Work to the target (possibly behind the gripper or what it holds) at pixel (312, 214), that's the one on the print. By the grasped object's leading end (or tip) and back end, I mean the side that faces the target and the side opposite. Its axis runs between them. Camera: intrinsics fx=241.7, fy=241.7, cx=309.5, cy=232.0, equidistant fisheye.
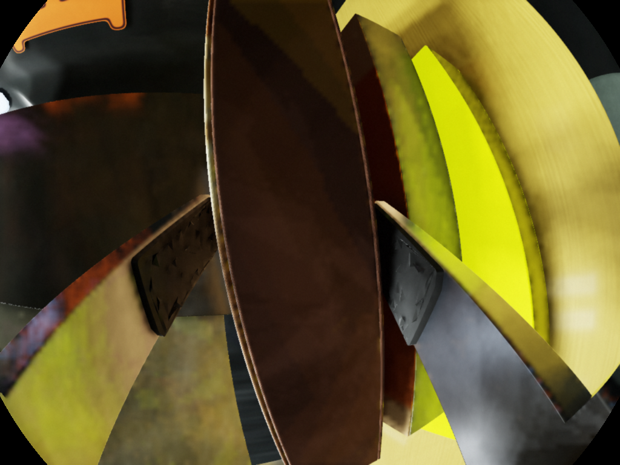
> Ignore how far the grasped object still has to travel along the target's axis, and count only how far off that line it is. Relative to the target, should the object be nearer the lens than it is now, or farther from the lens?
Farther
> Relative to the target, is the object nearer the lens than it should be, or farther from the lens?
Nearer
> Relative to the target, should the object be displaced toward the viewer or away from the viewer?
Away from the viewer
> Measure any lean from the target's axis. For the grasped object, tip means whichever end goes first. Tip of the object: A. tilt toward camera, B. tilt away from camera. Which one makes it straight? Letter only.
B
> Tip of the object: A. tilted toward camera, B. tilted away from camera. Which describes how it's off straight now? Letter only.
A
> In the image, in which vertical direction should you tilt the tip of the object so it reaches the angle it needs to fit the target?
Down
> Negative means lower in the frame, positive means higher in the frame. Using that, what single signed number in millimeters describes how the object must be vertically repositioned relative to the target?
-23.2 mm
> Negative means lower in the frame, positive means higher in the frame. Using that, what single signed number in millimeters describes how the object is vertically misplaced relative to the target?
+23.2 mm
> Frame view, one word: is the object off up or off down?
up
